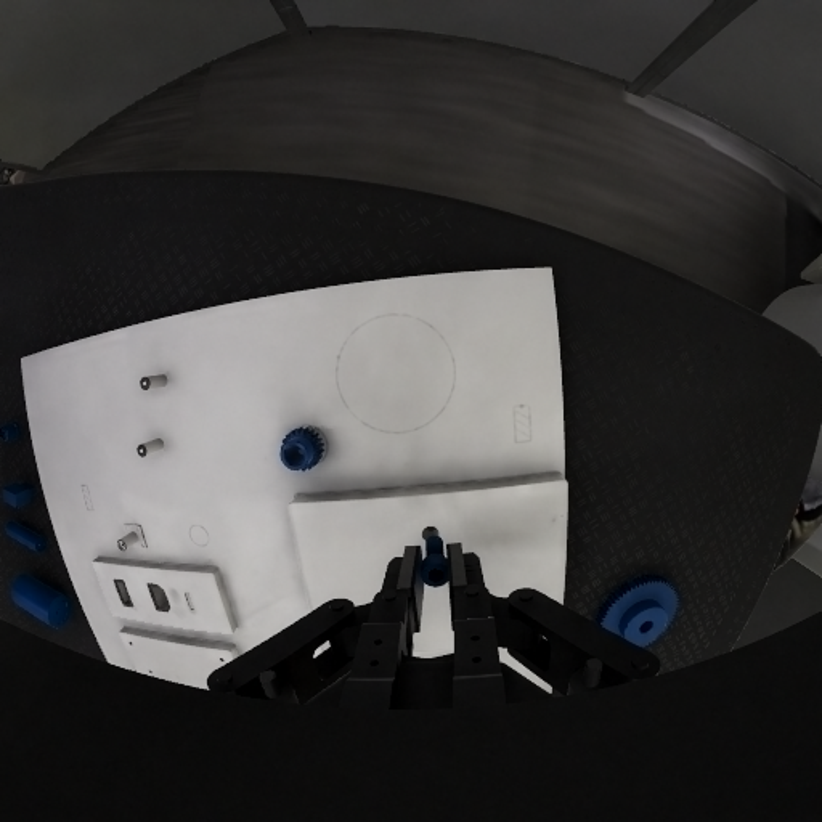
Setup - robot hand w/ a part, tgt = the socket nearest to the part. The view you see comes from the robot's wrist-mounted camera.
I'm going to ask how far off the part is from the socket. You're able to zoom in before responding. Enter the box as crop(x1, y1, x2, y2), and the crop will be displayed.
crop(320, 460, 490, 630)
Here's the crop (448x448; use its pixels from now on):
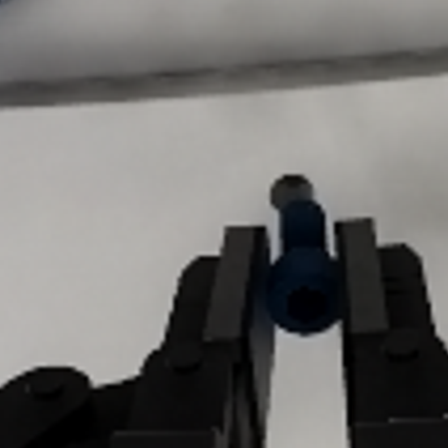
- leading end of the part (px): [302, 216]
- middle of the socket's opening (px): [292, 195]
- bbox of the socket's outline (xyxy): [270, 175, 314, 215]
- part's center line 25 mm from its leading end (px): [305, 292]
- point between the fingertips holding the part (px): [304, 291]
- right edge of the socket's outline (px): [314, 194]
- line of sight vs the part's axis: 31°
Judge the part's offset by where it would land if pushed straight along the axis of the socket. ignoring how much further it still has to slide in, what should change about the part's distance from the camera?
make it farther
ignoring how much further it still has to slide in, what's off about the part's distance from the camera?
it's too close
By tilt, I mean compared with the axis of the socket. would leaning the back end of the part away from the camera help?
no
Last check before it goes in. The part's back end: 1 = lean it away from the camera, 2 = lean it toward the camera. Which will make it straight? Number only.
2
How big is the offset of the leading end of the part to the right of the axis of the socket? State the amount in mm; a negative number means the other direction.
1.9
